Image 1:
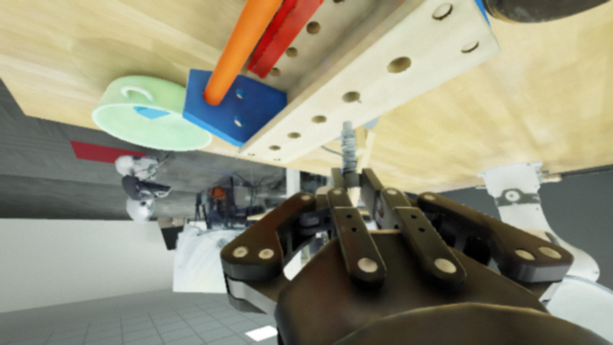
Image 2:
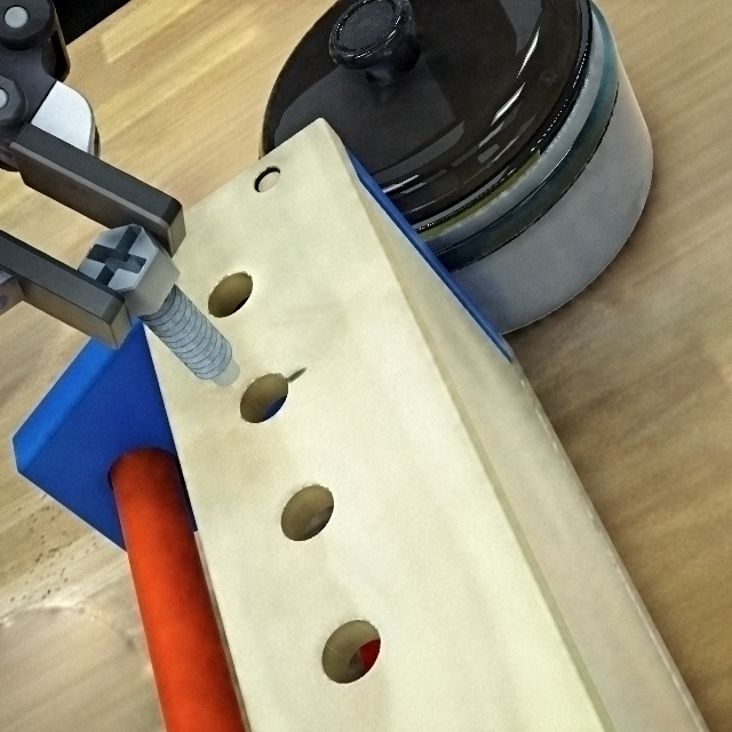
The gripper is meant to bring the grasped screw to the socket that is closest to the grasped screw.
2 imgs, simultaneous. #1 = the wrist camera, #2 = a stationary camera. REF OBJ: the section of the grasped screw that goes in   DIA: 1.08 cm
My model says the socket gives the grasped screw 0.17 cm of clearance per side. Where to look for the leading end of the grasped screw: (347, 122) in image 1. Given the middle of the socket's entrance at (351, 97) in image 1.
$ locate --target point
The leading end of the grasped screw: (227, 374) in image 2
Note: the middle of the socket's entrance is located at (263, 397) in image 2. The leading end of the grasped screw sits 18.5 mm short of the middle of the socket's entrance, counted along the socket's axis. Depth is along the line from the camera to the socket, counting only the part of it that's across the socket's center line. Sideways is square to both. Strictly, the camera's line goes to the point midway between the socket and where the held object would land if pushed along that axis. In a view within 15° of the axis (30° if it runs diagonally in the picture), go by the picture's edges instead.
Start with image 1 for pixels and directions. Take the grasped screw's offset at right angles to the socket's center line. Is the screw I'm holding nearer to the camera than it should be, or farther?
It's farther than it should be.

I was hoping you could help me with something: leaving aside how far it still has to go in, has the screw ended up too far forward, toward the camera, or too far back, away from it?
back

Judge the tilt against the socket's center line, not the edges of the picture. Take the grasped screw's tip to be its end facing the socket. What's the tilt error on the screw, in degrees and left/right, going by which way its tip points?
3° right

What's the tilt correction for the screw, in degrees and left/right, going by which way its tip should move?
3° left

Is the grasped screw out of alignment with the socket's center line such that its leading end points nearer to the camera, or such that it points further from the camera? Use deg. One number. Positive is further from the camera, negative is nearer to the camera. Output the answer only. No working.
-9
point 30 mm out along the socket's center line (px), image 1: (354, 132)
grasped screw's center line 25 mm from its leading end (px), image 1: (348, 153)
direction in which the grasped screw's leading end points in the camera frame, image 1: [-0.03, -0.99, 0.12]
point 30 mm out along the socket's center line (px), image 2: (193, 331)
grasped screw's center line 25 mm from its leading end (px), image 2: (176, 321)
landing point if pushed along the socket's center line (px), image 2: (270, 414)
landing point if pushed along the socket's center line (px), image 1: (345, 101)

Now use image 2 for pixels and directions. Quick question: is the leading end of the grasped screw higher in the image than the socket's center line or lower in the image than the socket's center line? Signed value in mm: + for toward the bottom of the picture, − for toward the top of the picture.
1.9
